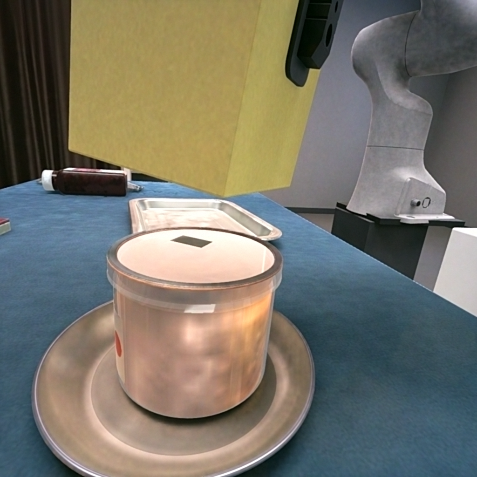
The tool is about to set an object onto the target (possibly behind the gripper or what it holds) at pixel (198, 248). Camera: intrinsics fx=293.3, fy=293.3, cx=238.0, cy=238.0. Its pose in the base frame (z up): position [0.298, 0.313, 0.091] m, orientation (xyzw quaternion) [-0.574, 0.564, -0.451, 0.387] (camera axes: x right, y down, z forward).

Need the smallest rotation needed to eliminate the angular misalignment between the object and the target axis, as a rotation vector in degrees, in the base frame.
[-7, 2, 0]
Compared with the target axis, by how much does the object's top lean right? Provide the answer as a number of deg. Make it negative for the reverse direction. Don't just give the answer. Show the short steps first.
Lower end at (194, 171)
50 mm back along its center line: (214, 43)
If it were straight, that would be at (198, 41)
The difference has a component of 15.4 px right
At about 2.6 px/mm, that's 15.4 / 2.6 = 5.9 mm
Its top leans asin(5.9 / 50) = 7° that way, so its lower end points left
Answer: +7
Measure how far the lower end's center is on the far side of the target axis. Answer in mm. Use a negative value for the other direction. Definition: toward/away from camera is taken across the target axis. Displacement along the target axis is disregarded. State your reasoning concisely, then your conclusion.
Lower end at (194, 171), target at (198, 248)
Gap along the axis ≈ 37.3 mm
Pushed straight on, it lands at (191, 250)
Its miss has a component of 2.2 px toward the camera
Scale that way ≈ 0.7 px/mm
Offset = 2.2 / 0.7 = 3.1 mm
Answer: -3.1
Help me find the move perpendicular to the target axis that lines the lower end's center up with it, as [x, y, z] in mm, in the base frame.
[3.4, -3.3, 0.0]
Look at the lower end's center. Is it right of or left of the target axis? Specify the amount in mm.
3.5 mm left
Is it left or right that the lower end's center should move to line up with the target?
Right
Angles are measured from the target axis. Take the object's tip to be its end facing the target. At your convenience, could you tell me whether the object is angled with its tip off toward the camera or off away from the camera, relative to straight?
Away
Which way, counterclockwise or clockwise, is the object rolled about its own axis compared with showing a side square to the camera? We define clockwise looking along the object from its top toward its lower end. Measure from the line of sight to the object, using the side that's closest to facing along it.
Clockwise
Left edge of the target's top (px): (109, 245)
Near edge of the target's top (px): (198, 288)
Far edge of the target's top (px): (198, 226)
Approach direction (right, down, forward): [-0.08, 0.95, 0.30]
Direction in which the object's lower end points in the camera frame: [-0.20, 0.93, 0.32]
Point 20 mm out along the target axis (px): (200, 209)
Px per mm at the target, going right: 2.1
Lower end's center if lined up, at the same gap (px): (202, 171)
